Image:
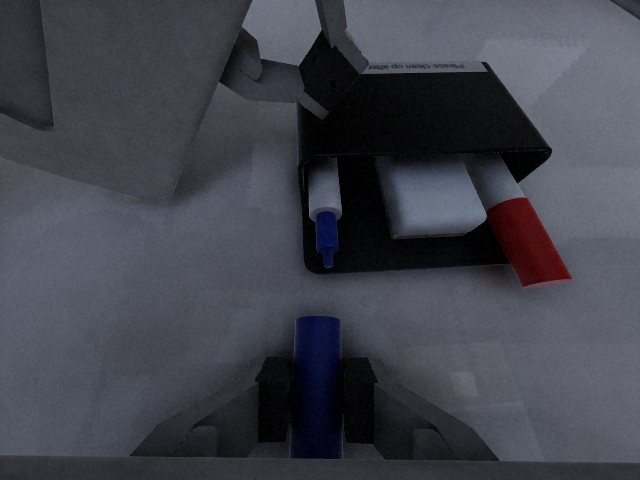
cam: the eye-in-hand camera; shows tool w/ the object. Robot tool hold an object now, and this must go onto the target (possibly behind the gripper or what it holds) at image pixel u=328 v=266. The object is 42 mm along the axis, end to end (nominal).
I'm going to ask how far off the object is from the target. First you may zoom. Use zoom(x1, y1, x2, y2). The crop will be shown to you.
zoom(190, 200, 410, 420)
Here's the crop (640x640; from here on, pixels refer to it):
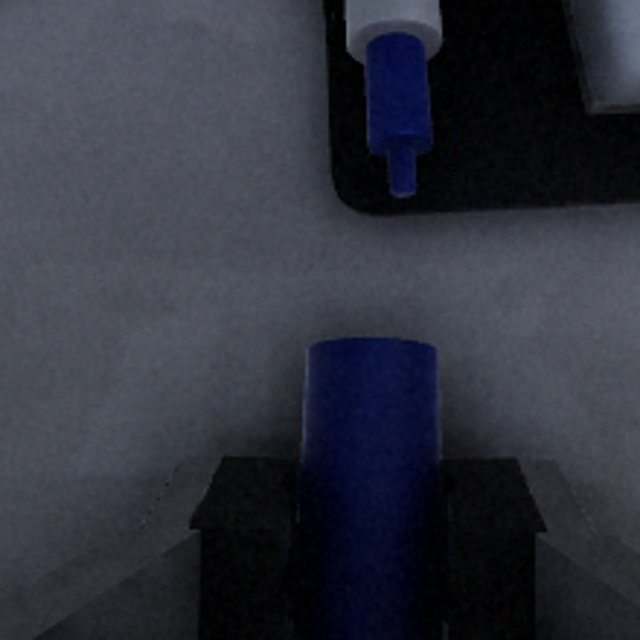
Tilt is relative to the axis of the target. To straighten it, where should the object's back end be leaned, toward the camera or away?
It should be leaned away from the camera.
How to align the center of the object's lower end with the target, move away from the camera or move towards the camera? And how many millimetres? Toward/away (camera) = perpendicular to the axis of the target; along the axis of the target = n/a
Away, 1.0 mm
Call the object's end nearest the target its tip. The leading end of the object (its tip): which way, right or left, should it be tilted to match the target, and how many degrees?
Left, 3.5°
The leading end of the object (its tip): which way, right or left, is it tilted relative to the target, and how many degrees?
Right, 3.5°
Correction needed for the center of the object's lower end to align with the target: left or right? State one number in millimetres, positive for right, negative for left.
6.2
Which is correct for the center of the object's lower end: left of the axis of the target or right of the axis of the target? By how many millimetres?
Left, 6.2 mm
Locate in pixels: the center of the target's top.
(403, 194)
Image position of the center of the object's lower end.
(372, 352)
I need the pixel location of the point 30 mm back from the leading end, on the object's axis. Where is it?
(368, 620)
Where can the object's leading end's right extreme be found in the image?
(439, 352)
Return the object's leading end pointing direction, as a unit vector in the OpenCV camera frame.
[0.01, -0.85, 0.53]
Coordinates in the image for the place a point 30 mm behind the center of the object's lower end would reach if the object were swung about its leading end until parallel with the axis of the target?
(385, 612)
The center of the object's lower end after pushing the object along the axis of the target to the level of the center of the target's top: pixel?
(365, 194)
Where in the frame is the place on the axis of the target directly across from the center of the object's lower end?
(415, 350)
